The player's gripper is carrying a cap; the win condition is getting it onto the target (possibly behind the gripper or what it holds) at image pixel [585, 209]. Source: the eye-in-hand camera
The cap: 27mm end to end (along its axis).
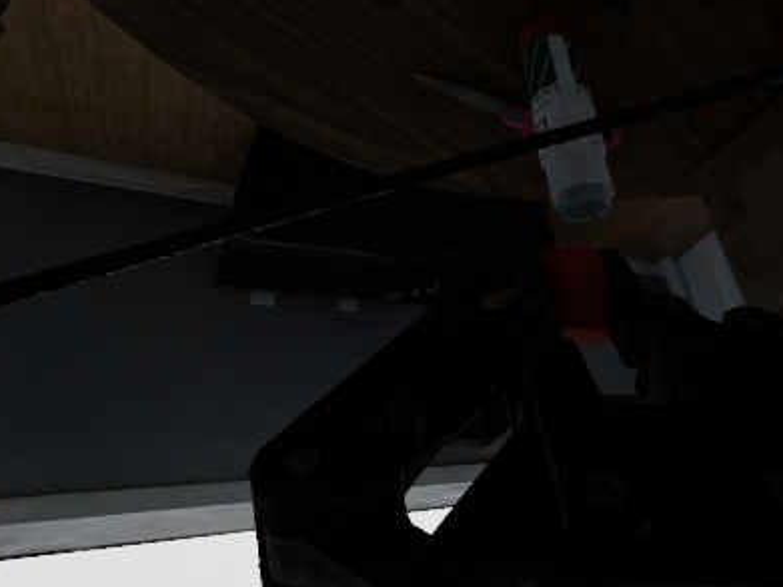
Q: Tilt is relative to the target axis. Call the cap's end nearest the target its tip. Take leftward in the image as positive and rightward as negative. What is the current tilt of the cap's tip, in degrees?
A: -4°

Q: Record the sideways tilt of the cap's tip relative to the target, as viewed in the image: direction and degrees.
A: Right, 4°

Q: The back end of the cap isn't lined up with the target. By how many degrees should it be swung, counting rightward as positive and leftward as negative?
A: +4°

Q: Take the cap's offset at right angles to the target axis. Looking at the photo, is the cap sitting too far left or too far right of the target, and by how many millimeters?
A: Too far left, 10.4 mm

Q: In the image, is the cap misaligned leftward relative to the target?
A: Yes
